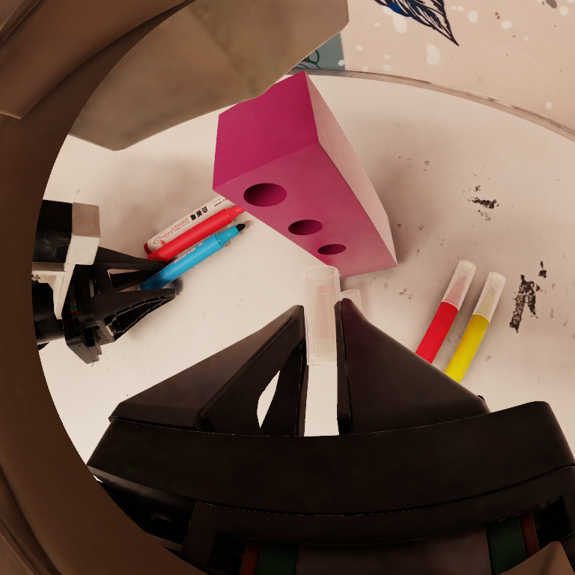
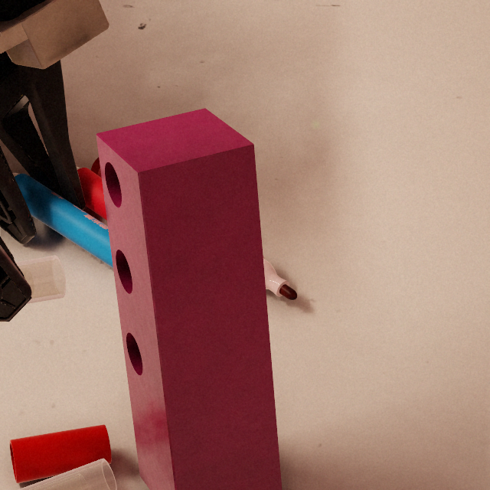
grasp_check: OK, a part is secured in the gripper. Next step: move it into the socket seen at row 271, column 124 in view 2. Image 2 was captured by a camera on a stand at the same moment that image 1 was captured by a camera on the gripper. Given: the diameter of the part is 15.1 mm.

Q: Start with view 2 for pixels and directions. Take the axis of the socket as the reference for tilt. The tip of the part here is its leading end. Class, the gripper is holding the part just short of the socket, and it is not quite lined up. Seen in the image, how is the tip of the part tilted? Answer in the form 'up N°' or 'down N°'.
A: down 4°
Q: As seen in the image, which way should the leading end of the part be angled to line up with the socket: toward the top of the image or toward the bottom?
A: top
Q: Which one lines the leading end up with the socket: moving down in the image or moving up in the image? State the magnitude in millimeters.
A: Down, 4.3 mm
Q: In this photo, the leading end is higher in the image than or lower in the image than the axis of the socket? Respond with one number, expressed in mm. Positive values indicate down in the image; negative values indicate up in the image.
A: -4.3
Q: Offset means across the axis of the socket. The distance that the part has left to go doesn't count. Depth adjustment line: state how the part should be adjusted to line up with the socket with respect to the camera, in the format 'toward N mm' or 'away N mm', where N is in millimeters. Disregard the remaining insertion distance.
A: away 11.4 mm
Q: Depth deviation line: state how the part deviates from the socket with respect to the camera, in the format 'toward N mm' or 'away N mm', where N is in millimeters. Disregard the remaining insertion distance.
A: toward 11.4 mm
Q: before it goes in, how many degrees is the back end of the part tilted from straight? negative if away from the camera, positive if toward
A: +3°
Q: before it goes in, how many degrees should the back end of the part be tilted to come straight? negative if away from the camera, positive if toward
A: -3°
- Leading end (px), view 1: (319, 272)
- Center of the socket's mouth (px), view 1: (305, 227)
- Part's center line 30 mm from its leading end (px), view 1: (325, 346)
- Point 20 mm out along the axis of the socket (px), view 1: (309, 267)
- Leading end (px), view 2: (59, 276)
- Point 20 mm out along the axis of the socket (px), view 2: (71, 285)
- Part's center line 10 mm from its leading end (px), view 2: (31, 281)
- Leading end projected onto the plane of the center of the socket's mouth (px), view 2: (129, 257)
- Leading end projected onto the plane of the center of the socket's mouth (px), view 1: (313, 215)
